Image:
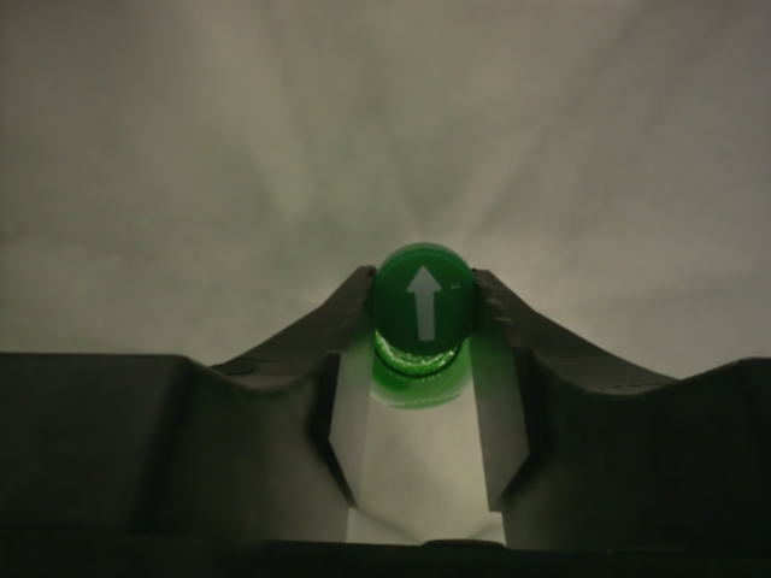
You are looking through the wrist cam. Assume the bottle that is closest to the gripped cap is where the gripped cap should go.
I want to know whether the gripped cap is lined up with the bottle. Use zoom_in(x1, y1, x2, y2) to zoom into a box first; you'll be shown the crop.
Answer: zoom_in(310, 180, 560, 430)
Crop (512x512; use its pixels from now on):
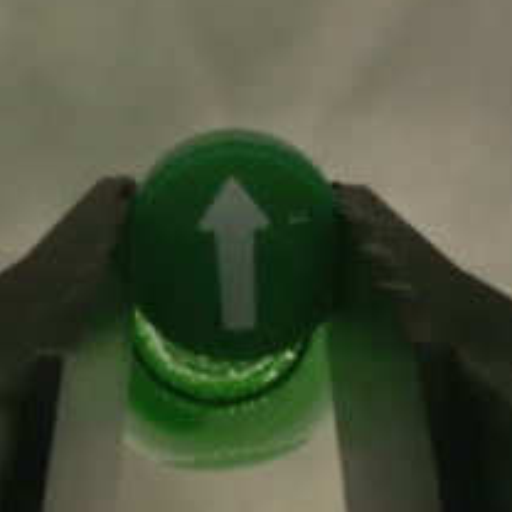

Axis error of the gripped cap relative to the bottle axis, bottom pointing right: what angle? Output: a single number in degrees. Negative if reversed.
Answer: 0

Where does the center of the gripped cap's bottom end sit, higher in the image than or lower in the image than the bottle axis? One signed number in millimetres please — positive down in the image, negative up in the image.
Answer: -8.6

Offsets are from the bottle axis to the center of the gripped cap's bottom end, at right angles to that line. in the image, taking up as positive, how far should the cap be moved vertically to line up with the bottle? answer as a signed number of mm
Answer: -8.6 mm

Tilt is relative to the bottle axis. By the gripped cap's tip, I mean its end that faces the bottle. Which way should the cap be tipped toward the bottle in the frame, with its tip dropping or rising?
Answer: dropping

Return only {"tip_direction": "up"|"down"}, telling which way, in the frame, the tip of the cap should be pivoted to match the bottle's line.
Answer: {"tip_direction": "down"}

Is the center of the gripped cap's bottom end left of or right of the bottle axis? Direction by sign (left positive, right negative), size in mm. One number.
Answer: -2.0

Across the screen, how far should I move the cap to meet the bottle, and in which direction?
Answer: 2.0 mm to the left
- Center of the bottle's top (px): [219, 302]
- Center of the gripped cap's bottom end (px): [233, 235]
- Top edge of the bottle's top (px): [218, 217]
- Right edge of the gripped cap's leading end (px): [341, 234]
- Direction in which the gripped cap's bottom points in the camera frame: [0.05, -0.20, 0.98]
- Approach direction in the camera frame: [0.05, 0.15, 0.99]
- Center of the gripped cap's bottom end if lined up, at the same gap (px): [220, 297]
